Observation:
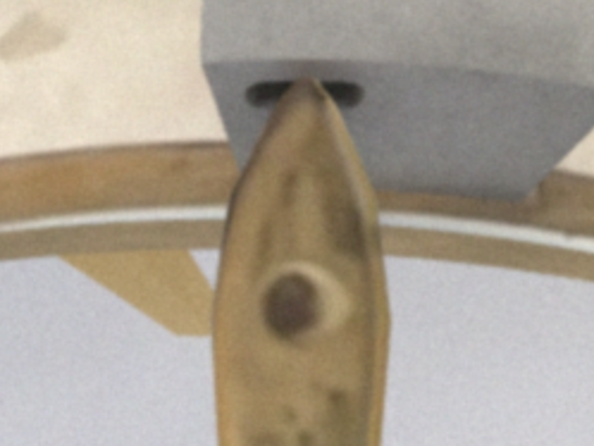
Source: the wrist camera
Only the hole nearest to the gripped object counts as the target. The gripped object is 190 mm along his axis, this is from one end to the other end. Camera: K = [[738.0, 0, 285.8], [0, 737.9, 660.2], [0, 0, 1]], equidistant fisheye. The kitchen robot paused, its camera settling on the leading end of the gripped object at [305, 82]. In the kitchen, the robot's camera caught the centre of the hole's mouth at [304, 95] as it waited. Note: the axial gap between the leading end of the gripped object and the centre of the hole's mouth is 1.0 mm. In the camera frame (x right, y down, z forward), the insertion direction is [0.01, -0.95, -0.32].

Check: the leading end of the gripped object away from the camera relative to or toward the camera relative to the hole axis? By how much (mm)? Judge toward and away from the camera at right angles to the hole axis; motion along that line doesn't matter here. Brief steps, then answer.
Leading end at [305, 82], hole at [304, 95]
Gap along the axis ≈ 1.0 mm
Pushed straight in, it lands at [305, 76]
Its miss has a component of 19.0 px toward the camera
Scale that way ≈ 2.89 px/mm
Offset = 19.0 / 2.89 = 6.6 mm
Answer: Toward, 6.6 mm
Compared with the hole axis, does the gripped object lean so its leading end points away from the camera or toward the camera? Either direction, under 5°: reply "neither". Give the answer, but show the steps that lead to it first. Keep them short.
If it were straight, the gripped object would be seen about 64° from end-on
It's seen about 63° from end-on
Its back end leans 64 - 63 = 1° toward the camera, so its leading end points away from the camera
Answer: neither
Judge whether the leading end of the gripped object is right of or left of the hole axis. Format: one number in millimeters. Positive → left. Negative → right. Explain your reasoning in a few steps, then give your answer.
Leading end at [305, 82], hole at [304, 95]
Gap along the axis ≈ 1.0 mm
Pushed straight in, it lands at [305, 76]
Its miss has a component of 1.2 px right
Scale that way ≈ 7.36 px/mm
Offset = 1.2 / 7.36 = 0.2 mm
Answer: -0.2
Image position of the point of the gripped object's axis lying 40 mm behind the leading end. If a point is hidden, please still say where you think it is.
[302, 361]
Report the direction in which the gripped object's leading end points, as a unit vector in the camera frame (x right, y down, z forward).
[0.01, -0.95, -0.31]
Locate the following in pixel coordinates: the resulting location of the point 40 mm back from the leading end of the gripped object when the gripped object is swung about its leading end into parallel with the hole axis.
[302, 362]
